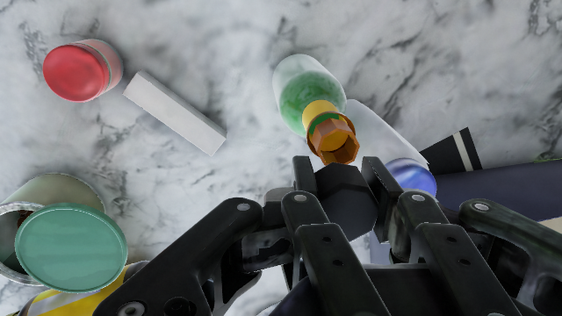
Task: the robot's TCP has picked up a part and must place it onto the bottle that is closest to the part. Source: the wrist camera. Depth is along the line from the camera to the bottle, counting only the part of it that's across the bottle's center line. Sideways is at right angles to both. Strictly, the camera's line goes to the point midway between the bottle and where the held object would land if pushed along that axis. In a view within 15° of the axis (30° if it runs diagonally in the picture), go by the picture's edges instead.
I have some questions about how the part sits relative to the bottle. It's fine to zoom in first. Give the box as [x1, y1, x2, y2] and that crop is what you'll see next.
[250, 100, 380, 230]
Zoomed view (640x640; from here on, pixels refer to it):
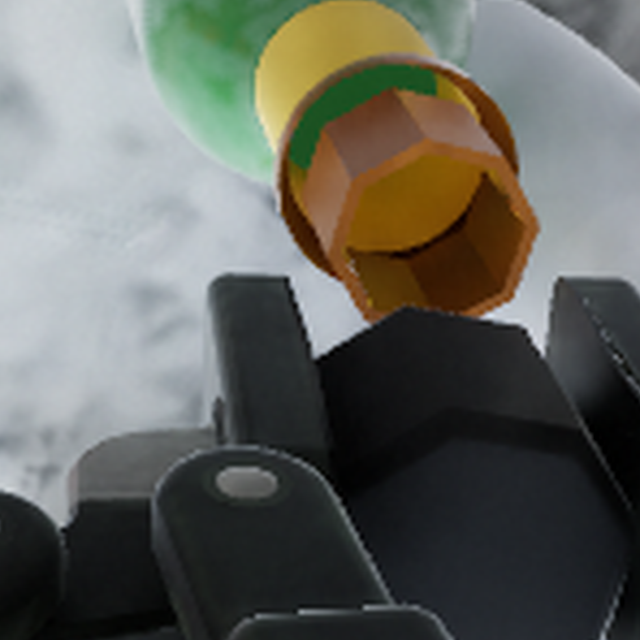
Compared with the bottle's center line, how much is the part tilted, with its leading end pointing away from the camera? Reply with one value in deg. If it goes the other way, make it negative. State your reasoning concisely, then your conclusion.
If it were straight, the part would be seen about 30° from end-on
It's seen about 31° from end-on
Its back end leans 31 - 30 = 1° further from the camera, so its leading end points nearer to the camera
Final answer: -1
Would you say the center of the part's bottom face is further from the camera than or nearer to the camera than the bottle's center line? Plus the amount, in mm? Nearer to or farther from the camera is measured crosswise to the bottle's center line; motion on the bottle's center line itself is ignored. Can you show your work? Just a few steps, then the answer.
Leading end at (421, 436), bottle at (434, 240)
Gap along the axis ≈ 32.2 mm
Pushed straight on, it lands at (357, 293)
Its miss has a component of 12.5 px further from the camera
Scale that way ≈ 8.87 px/mm
Offset = 12.5 / 8.87 = 1.4 mm
Final answer: further, 1.4 mm
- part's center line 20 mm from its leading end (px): (470, 560)
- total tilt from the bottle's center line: 2°
